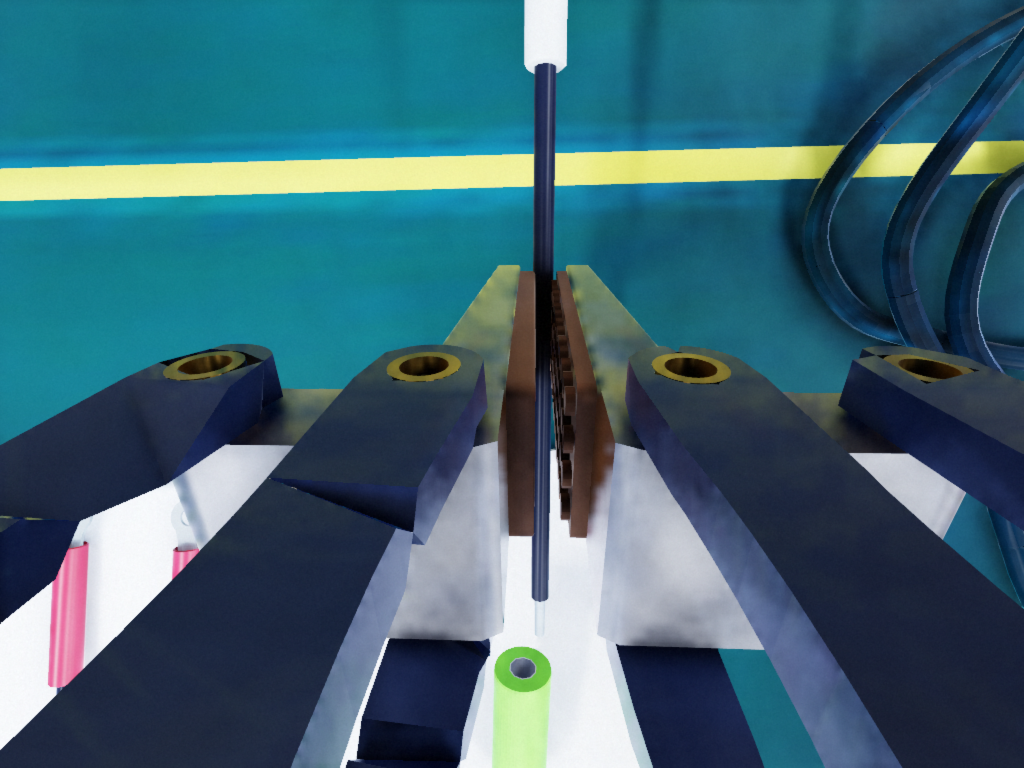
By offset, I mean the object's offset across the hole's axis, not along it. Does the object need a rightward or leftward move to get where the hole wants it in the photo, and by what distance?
Leftward, 3.5 mm
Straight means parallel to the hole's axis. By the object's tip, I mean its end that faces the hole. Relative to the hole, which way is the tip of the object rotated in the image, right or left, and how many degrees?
Right, 2 degrees
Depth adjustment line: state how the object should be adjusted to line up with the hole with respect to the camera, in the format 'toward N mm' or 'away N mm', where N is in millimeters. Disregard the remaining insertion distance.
toward 2.0 mm
